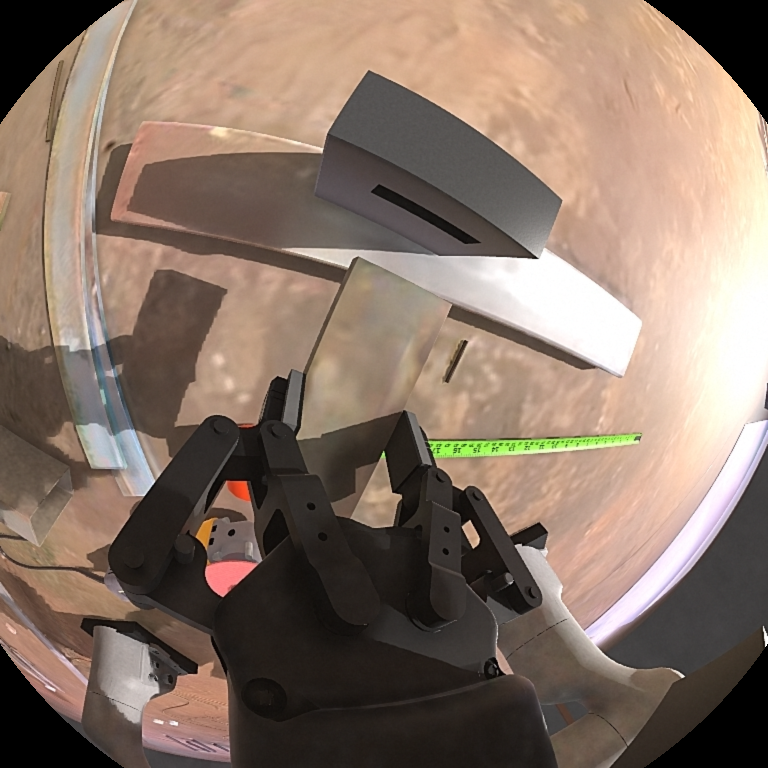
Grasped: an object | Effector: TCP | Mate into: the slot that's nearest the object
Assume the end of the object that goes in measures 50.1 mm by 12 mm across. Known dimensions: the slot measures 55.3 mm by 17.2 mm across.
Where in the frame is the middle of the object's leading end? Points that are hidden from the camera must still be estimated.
[403, 280]
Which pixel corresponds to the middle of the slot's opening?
[426, 215]
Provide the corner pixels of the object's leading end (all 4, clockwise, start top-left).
[352, 258], [358, 256], [452, 304], [441, 302]
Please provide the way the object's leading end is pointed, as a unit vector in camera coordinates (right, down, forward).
[0.40, -0.90, -0.15]
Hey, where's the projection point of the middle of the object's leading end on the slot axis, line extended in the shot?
[397, 277]
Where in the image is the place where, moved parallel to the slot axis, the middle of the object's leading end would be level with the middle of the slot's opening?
[433, 218]
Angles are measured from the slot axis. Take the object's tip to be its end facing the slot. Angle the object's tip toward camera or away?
toward
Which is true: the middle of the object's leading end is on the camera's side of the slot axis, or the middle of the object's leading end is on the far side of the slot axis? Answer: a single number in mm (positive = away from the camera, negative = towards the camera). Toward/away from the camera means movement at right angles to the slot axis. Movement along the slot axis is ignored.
0.1
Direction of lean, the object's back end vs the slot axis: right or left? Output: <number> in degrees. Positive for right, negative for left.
1
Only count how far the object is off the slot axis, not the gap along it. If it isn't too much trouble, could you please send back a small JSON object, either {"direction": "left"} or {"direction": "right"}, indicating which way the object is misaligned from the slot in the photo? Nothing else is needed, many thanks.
{"direction": "right"}
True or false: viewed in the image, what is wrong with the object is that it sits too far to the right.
True
